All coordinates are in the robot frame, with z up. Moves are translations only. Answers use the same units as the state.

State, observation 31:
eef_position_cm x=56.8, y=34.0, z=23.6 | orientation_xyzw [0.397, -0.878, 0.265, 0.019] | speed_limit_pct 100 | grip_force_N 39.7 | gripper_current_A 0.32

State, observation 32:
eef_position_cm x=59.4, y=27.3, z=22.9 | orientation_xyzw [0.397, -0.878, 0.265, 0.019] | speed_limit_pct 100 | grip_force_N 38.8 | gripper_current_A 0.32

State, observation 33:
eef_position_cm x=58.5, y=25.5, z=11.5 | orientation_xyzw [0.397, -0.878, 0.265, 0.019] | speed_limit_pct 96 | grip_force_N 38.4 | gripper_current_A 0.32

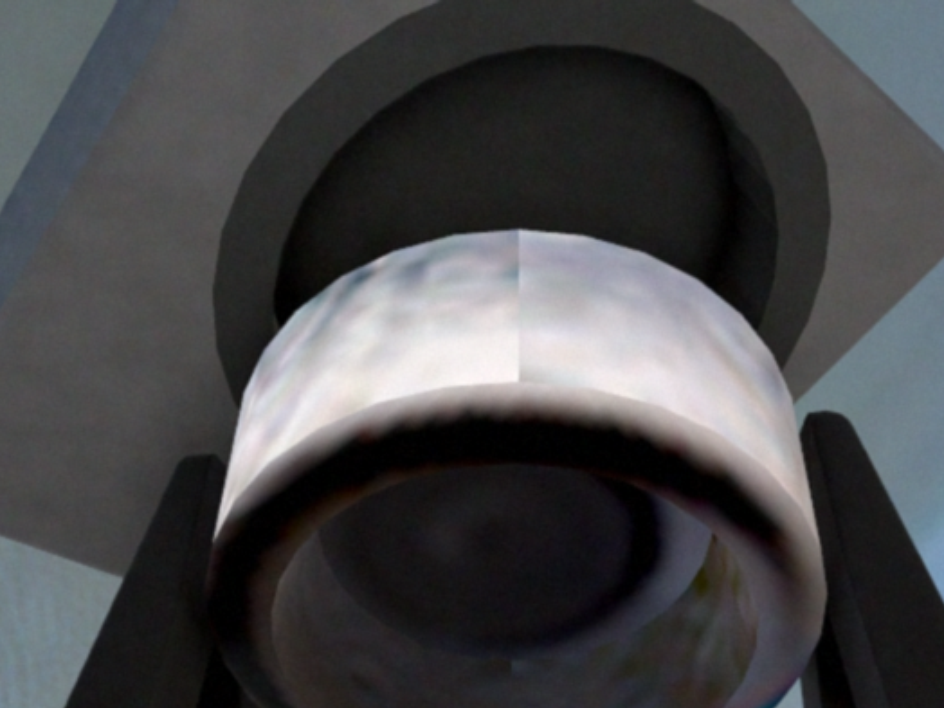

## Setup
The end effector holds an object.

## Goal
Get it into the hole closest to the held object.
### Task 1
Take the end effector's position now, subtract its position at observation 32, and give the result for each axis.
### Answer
x=-0.9, y=-1.8, z=-11.4
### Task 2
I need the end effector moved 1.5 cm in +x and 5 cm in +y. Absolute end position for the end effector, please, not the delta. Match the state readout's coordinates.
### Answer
x=60.0, y=30.5, z=11.5
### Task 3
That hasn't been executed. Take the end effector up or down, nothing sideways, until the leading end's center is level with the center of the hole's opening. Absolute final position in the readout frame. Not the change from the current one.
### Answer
x=58.5, y=25.5, z=9.5
